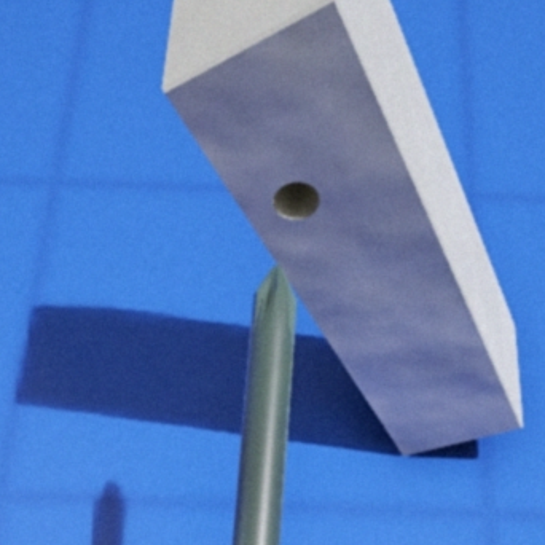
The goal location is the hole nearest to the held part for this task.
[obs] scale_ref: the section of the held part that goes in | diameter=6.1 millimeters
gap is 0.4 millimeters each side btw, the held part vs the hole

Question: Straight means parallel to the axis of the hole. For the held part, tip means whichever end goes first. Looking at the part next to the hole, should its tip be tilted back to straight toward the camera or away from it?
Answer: Its tip should be tilted back away from the camera.
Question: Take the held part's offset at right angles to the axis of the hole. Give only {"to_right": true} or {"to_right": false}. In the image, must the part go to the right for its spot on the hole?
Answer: {"to_right": true}
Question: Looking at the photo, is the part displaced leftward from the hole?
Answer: Yes
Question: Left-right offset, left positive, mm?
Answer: 2.3 mm
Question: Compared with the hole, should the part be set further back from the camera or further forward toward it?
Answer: Further back
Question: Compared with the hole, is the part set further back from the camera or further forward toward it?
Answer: Further forward
